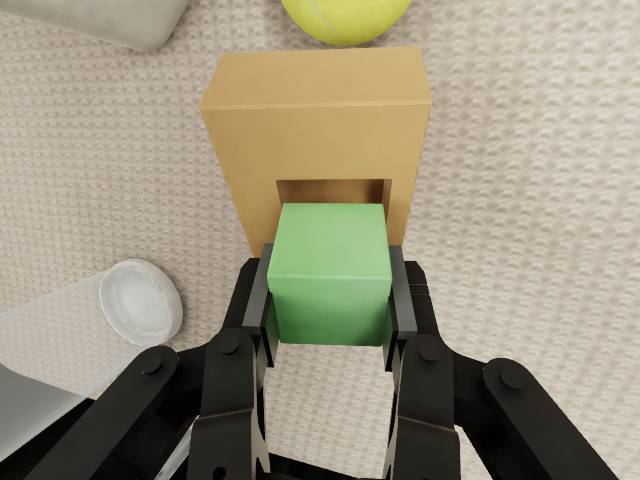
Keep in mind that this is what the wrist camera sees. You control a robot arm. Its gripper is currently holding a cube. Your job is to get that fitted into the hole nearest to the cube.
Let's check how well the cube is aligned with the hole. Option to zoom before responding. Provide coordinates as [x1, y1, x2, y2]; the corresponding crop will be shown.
[220, 140, 460, 380]
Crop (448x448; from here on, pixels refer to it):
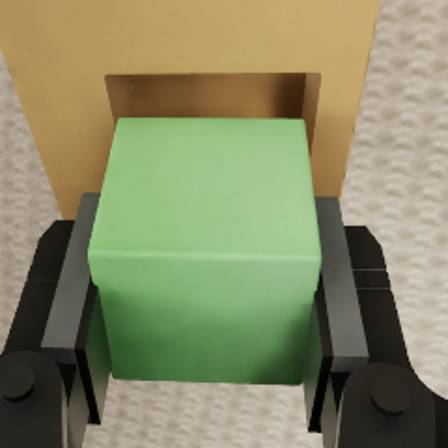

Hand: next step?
Swing the cube's back end 10° away from the camera, pivoting on its leading end. Move the cube 4.1 mm toward the camera. Then push it straight in.

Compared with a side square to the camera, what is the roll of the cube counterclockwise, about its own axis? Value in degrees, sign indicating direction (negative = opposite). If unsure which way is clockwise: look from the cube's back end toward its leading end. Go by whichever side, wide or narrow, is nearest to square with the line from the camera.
2
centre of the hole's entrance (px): (214, 145)
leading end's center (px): (211, 185)
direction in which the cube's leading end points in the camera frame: [0.06, -0.67, 0.74]
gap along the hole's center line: 7.6 mm
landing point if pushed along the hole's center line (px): (212, 158)
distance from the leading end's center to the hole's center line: 4.2 mm
